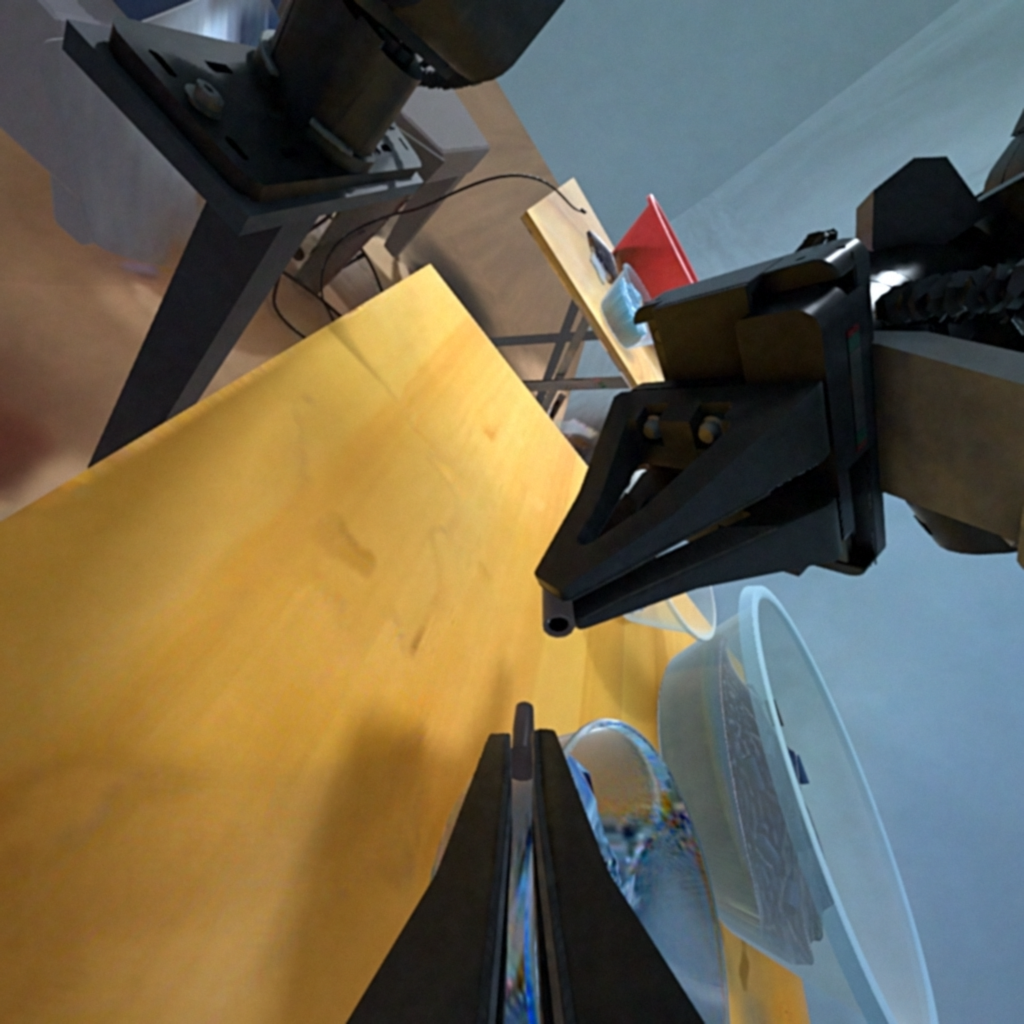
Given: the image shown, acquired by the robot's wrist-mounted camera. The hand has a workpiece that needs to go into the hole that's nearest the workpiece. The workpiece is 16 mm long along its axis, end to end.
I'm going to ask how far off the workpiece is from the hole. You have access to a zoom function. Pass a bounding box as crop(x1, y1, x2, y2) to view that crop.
crop(400, 600, 630, 830)
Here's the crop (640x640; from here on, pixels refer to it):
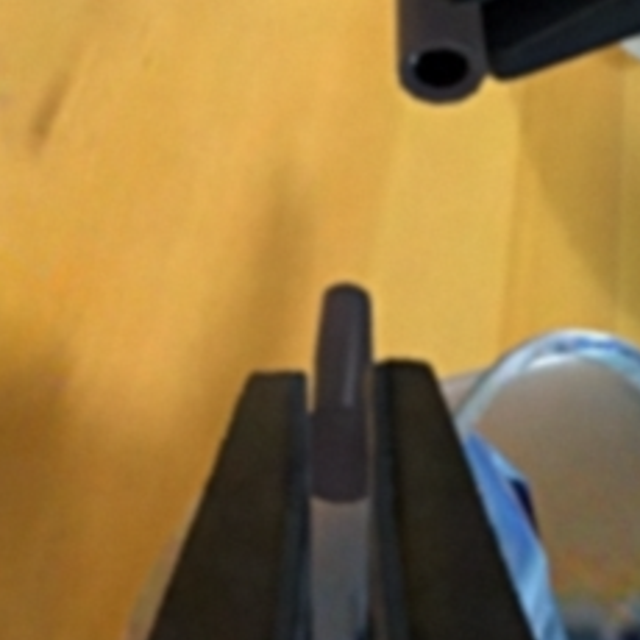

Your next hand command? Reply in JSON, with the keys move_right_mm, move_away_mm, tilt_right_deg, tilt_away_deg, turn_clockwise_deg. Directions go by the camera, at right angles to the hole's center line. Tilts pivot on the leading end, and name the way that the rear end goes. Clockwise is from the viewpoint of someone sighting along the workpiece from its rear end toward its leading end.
{"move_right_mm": 8.5, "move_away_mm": -11.8, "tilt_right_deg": 0, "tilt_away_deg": 5, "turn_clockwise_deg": 0}

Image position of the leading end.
[346, 300]

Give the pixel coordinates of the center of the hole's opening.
[441, 73]

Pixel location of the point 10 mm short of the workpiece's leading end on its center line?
[341, 404]

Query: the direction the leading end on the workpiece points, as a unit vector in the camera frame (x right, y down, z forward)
[0.07, -0.41, 0.91]

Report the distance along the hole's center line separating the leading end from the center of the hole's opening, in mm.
16 mm

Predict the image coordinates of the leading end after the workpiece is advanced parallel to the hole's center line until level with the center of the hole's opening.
[353, 158]

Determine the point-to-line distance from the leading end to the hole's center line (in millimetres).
14 mm
